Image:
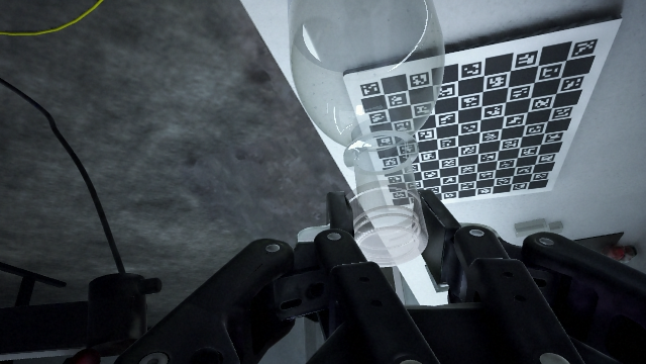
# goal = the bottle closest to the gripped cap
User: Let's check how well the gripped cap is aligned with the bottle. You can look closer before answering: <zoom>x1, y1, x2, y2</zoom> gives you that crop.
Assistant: <zoom>280, 90, 440, 250</zoom>
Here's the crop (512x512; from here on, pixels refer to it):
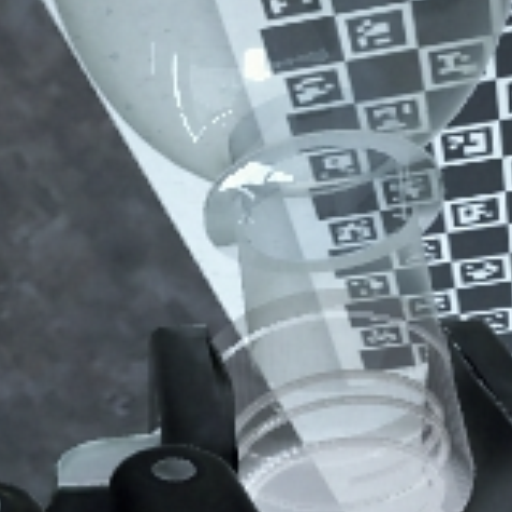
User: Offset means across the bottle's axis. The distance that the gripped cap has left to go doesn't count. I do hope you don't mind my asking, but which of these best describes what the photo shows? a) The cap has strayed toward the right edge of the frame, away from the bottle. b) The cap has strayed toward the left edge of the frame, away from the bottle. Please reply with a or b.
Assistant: b
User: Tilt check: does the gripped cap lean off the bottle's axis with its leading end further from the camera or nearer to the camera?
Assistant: Further
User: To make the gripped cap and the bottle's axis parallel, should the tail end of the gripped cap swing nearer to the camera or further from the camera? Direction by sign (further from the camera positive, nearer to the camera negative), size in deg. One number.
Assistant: +11
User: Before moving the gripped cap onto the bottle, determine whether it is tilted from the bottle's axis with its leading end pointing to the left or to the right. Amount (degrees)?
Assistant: Left, 1°
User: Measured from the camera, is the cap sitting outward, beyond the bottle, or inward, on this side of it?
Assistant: Outward
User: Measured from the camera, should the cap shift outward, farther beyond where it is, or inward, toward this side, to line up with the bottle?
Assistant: Inward
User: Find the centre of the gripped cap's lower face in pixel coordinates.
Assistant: (322, 370)
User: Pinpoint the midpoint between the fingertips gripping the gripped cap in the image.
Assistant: (313, 389)
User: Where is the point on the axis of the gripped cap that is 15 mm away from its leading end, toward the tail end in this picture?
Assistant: (339, 473)
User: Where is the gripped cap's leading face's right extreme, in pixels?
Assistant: (448, 350)
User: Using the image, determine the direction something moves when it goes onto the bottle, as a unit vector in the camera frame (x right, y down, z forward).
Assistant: [-0.06, -0.87, 0.49]
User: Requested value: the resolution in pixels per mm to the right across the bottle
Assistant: 7.8
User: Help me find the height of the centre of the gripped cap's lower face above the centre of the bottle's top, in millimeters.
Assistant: 19.9 mm
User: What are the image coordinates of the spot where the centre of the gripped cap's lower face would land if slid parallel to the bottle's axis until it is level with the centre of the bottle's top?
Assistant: (302, 233)
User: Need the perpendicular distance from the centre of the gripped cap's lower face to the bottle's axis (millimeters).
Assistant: 3.8 mm
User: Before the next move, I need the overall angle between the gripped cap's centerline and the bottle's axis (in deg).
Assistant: 11°
